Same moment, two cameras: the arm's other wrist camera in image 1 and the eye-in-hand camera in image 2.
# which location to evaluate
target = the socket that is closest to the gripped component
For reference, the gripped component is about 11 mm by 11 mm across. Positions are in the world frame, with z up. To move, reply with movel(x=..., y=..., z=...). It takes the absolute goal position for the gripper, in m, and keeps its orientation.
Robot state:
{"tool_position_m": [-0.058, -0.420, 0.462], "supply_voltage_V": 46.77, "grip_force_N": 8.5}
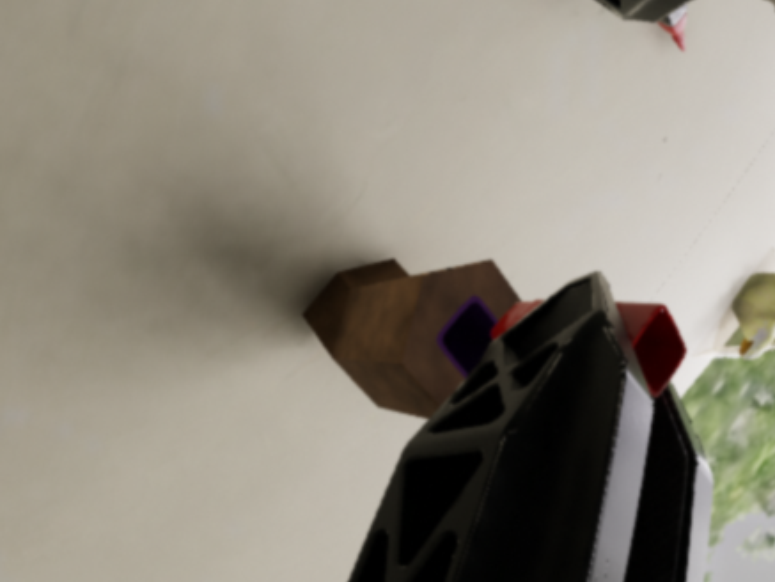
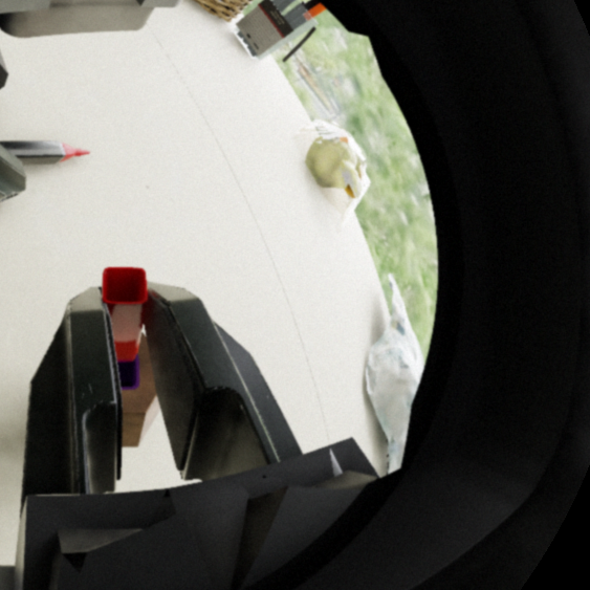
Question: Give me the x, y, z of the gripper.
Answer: [-0.058, -0.420, 0.462]
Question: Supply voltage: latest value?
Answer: 46.77 V
